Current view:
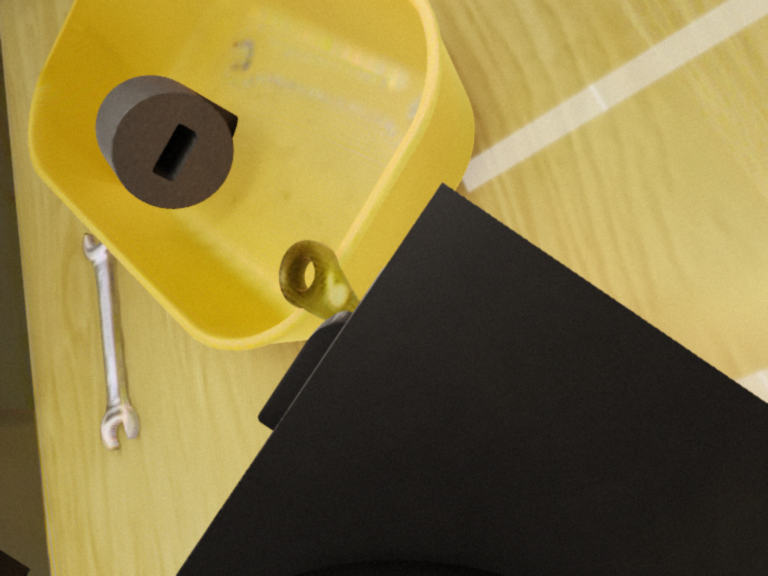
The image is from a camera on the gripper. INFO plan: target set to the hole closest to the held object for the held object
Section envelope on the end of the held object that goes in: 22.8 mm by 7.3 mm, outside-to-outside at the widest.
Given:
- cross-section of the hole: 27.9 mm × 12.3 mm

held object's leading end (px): (290, 256)
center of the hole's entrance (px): (176, 153)
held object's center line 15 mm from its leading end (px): (315, 280)
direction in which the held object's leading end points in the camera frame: [-0.64, -0.57, 0.52]
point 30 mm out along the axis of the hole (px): (195, 173)
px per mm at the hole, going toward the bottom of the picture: 2.0
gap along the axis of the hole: 123 mm
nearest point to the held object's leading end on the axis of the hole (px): (282, 262)
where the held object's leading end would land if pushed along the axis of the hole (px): (181, 149)
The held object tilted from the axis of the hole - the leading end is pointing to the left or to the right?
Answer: left
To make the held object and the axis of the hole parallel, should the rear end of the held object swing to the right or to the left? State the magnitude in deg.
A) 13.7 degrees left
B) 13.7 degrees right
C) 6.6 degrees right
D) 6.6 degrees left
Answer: D
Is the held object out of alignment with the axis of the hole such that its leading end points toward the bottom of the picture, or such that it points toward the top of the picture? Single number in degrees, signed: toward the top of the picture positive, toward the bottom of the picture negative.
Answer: 10.1
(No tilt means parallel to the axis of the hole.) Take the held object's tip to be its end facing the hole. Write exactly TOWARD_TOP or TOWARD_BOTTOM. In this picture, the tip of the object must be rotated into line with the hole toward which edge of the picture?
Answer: TOWARD_BOTTOM
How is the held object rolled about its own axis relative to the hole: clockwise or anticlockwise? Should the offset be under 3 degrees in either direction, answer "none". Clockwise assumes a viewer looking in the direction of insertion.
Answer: anticlockwise
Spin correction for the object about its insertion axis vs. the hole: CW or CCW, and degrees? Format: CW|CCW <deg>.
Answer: CW 8.7
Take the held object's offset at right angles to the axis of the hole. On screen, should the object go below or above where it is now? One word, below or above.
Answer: below
